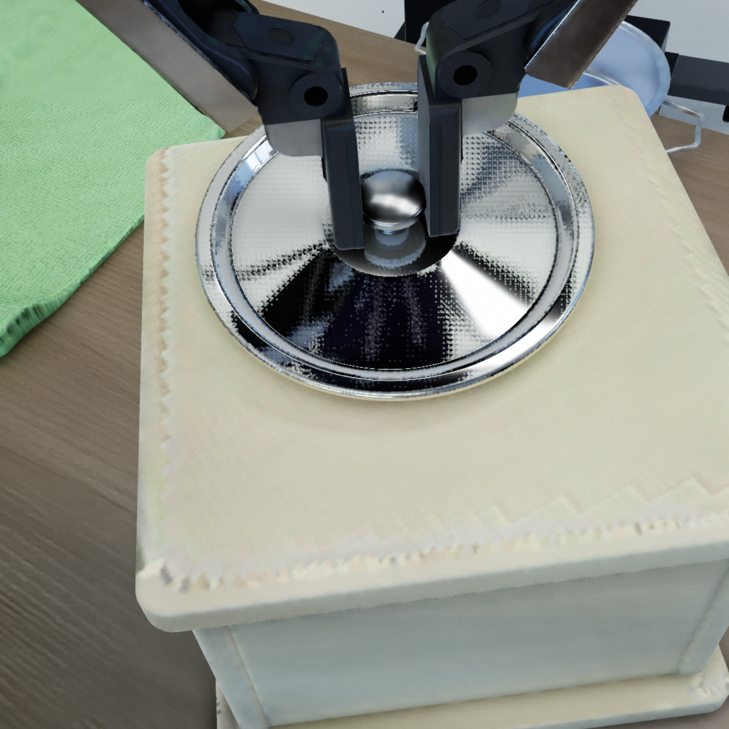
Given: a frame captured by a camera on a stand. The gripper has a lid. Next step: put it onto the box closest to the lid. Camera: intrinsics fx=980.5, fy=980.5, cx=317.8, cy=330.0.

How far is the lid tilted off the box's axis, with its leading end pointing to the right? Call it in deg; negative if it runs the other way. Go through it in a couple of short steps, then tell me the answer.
Leading end at (391,231)
10 mm back along its center line: (390,205)
If it were straight, that would be at (390,202)
The difference has a component of 0.7 px to the right
At about 4.12 px/mm, that's 0.7 / 4.12 = 0.2 mm
Its tail end leans asin(0.2 / 10) = 1° that way, so its leading end points to the left
Answer: -1
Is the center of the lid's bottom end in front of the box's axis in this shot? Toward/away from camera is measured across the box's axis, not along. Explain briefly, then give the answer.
Leading end at (391,231), box at (429,298)
Gap along the axis ≈ 12.9 mm
Pushed straight on, it lands at (393,266)
Its miss has a component of 33.8 px away from the viewer
Scale that way ≈ 2.89 px/mm
Offset = 33.8 / 2.89 = 11.7 mm
Answer: No
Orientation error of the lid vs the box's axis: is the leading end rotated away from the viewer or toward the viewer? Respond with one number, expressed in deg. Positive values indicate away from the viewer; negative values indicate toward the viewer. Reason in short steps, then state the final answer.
If it were straight, the lid would be seen about 45° from end-on
It's seen about 38° from end-on
Its tail end leans 45 - 38 = 7° toward the viewer, so its leading end points away from the viewer
Answer: 7
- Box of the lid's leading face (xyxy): [222, 108, 565, 380]
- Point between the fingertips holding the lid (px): (391,214)
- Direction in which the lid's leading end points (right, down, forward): [0.08, 0.54, 0.84]
